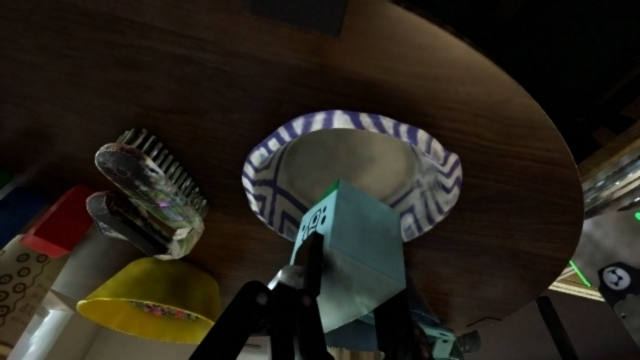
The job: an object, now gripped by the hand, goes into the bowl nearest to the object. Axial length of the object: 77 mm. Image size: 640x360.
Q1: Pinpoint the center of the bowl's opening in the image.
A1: [348, 202]
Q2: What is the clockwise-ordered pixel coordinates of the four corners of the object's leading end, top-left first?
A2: [338, 176], [400, 211], [356, 243], [302, 216]
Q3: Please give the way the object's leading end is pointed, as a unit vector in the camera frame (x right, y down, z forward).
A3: [0.16, -0.67, 0.73]
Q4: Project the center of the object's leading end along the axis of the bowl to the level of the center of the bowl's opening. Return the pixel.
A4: [348, 208]
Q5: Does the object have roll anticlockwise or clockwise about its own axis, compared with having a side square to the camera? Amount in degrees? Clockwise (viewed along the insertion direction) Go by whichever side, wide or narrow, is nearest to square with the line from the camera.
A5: clockwise, 30°
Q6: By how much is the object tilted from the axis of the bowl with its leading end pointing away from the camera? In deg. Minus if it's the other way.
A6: 4
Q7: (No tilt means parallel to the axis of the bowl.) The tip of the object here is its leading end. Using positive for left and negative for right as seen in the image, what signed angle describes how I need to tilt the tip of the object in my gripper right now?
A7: 5°
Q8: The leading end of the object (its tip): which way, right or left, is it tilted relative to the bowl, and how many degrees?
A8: Right, 5°
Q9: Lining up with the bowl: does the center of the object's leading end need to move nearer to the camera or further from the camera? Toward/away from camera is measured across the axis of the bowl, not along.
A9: nearer
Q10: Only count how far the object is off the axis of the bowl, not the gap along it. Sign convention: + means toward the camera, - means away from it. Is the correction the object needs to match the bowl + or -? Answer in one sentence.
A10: The correction is +.
